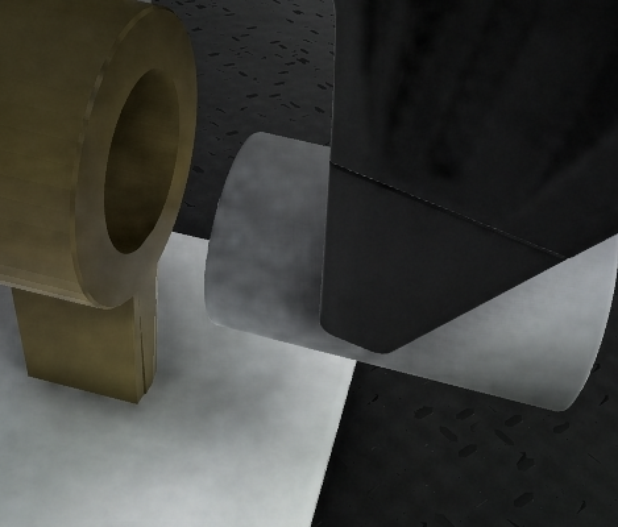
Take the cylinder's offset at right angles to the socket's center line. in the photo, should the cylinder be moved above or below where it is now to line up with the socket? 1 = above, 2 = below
1

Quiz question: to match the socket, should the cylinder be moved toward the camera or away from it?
Away from it
